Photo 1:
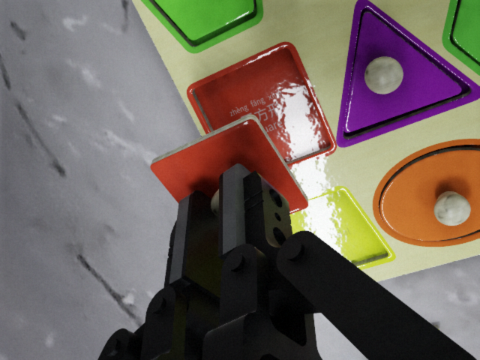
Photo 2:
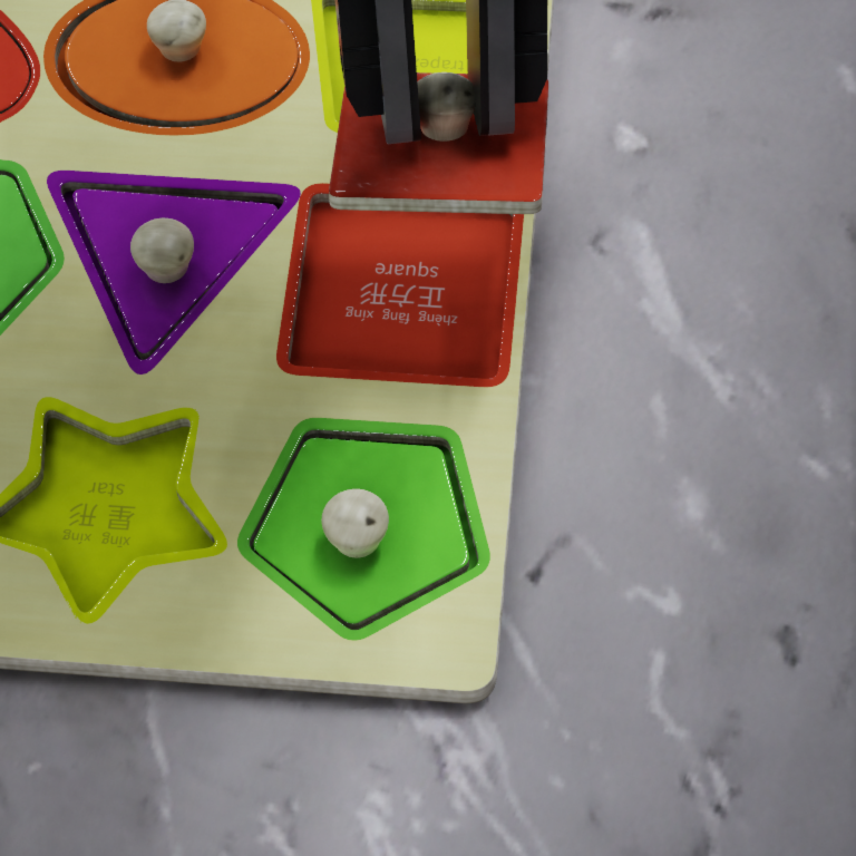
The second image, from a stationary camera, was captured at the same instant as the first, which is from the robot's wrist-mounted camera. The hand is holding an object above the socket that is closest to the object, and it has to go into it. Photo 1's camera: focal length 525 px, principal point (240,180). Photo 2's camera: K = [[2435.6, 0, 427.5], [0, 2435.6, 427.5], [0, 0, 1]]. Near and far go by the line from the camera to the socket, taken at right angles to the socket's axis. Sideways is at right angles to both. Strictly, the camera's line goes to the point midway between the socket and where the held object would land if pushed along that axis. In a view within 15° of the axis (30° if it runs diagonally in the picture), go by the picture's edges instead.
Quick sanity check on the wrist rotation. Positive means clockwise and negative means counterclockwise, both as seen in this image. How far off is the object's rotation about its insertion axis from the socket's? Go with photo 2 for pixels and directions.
-2.1°

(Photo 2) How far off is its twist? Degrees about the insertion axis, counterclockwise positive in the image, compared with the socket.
+2.1

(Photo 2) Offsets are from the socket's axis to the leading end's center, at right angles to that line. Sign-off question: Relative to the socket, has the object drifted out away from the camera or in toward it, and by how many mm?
Out away from the camera, 7.7 mm

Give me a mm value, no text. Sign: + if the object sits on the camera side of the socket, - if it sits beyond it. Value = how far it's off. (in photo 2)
-7.7

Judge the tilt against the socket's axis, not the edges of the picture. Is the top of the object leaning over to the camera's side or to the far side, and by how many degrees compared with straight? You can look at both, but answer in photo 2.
To the far side, 16.2 degrees.

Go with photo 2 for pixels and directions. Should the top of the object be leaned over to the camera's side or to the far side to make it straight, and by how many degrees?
To the camera's side, 16.2 degrees.

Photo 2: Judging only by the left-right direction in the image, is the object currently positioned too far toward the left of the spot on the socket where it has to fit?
No
